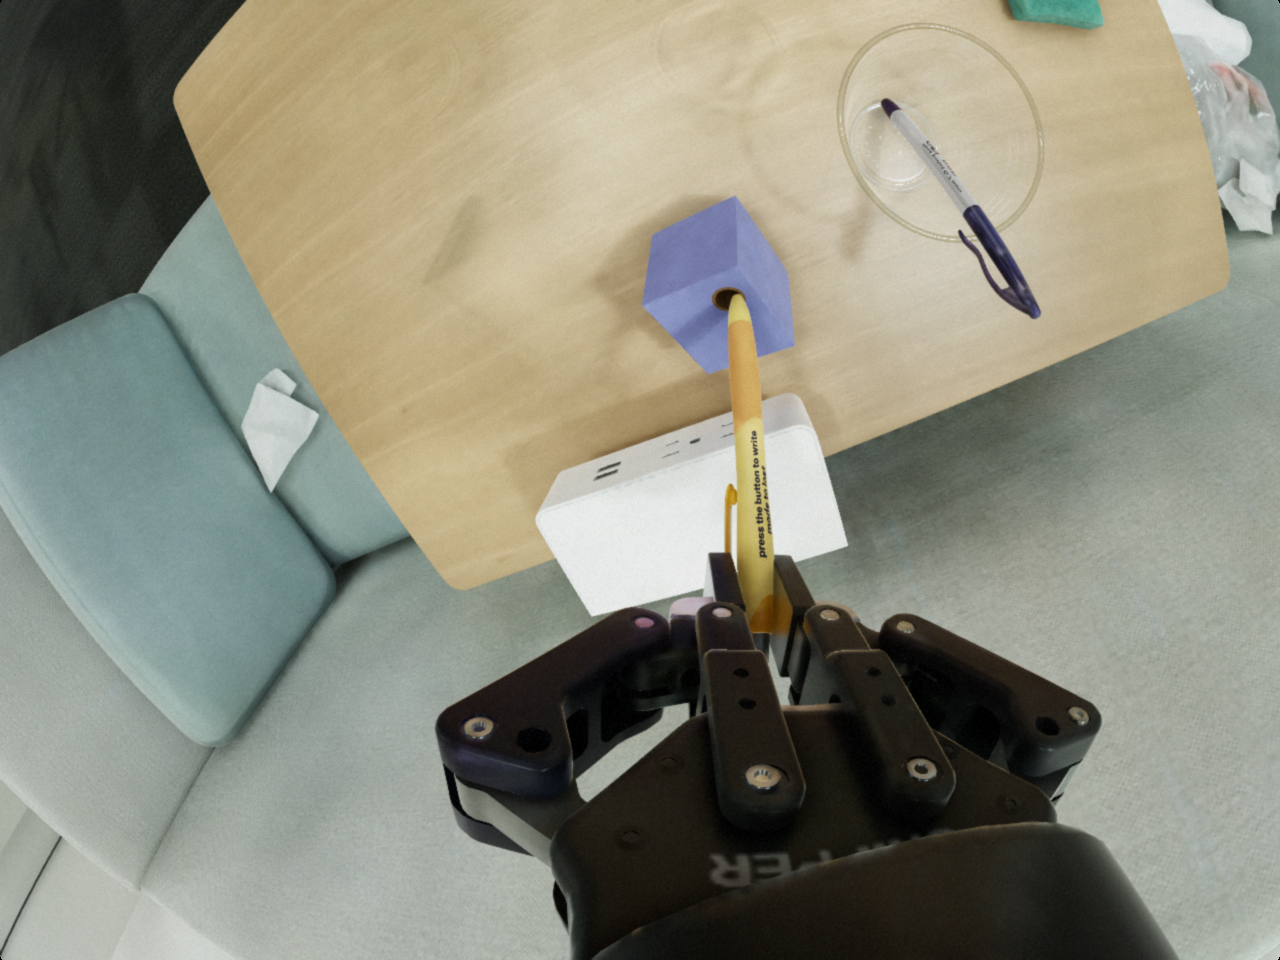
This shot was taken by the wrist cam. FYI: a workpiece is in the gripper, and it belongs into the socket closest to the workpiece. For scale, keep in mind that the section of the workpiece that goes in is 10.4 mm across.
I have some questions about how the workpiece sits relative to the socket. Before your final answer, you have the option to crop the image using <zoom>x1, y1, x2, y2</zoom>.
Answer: <zoom>680, 240, 820, 380</zoom>
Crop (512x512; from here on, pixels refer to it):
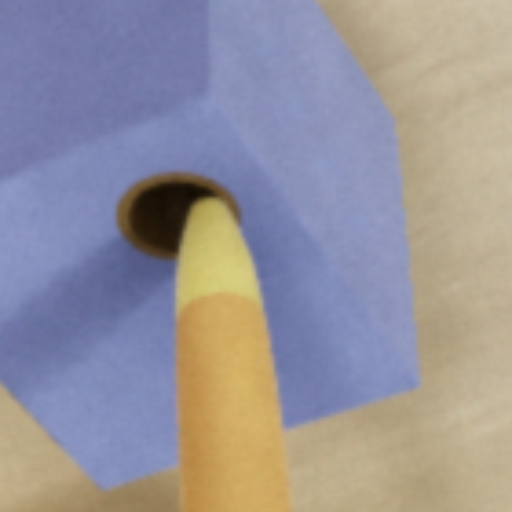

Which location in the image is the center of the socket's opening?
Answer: (178, 217)

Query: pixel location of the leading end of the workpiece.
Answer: (209, 208)

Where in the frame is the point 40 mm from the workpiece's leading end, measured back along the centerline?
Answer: (235, 508)

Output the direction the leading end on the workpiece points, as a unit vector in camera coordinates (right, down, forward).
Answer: [0.03, -0.91, 0.41]

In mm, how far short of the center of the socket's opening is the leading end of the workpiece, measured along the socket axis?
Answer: 1.5 mm

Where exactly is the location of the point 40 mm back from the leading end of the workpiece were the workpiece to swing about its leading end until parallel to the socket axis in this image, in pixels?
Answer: (209, 494)

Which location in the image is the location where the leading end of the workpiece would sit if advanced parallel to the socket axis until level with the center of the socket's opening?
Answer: (209, 199)

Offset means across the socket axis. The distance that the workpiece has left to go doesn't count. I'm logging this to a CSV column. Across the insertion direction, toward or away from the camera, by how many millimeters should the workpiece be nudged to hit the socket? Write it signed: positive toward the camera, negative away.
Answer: -2.9

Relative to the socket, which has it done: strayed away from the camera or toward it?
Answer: toward

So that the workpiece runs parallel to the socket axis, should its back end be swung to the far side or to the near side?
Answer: Near side

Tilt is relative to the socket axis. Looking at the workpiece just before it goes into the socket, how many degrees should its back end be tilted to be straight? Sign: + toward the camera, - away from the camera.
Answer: +3°
